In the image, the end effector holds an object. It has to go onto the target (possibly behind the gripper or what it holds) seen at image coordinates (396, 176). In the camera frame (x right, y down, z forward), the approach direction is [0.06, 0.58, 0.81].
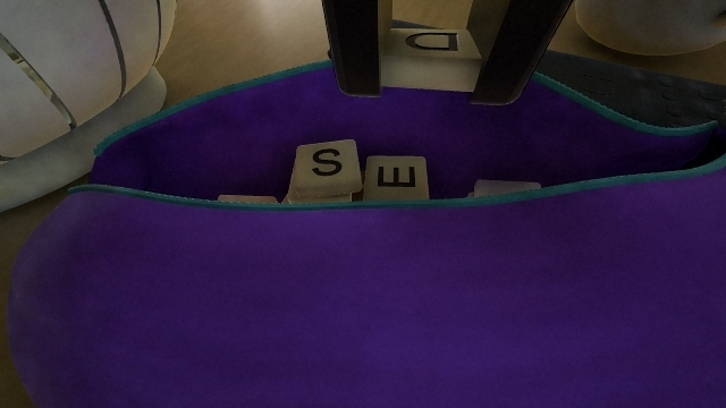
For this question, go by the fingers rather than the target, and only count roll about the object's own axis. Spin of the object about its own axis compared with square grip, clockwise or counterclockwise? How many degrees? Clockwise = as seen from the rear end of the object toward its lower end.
Clockwise, 4°
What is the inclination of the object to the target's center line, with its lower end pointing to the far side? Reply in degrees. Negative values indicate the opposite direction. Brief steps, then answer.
If it were straight, the object would be seen about 63° from end-on
It's seen about 72° from end-on
Its rear end leans 72 - 63 = 9° to the far side, so its lower end points to the near side
=> -9
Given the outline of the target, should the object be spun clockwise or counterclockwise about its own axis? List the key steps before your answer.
Across its lower end, its midline runs from [377, 67] to [479, 72]
Matched to the target, that would run from [376, 70] to [478, 69]
So it's rolled about 8° clockwise
=> Counterclockwise
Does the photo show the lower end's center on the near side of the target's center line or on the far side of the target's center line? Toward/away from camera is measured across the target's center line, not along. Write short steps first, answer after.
Lower end at [426, 70], target at [396, 176]
Gap along the axis ≈ 34.0 mm
Pushed straight on, it lands at [410, 186]
Its miss has a component of 8.5 px to the near side
Scale that way ≈ 2.57 px/mm
Offset = 8.5 / 2.57 = 3.3 mm
=> Near side
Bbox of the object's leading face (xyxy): [366, 52, 484, 94]
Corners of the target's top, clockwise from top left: [366, 154], [426, 154], [430, 202], [362, 201]
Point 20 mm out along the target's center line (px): [399, 120]
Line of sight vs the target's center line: 42°
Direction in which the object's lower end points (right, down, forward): [0.03, 0.70, 0.71]
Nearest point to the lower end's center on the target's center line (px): [404, 60]
